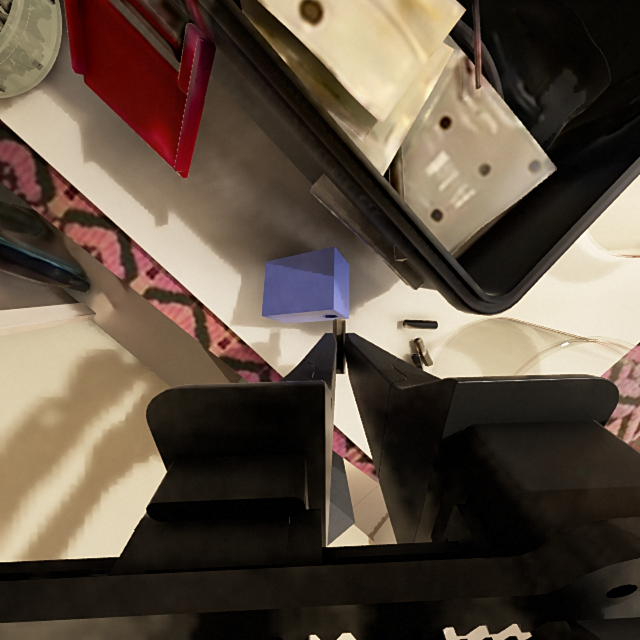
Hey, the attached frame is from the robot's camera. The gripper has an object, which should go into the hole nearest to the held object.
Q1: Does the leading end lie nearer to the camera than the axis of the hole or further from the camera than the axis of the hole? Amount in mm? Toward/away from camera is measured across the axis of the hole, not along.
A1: Can't tell exactly from this view: somewhere between 6.0 mm nearer and 4.0 mm further. I'd look again from closer, or from another side.
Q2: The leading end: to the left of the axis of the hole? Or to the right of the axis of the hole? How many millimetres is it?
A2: 4.7 mm right
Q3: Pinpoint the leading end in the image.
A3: (339, 319)
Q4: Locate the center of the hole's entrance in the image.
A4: (330, 316)
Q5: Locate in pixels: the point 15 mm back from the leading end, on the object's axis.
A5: (339, 350)
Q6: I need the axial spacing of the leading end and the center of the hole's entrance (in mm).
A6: 2.6
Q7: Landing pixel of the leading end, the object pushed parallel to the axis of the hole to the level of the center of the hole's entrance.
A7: (339, 314)
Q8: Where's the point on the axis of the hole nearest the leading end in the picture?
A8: (329, 321)
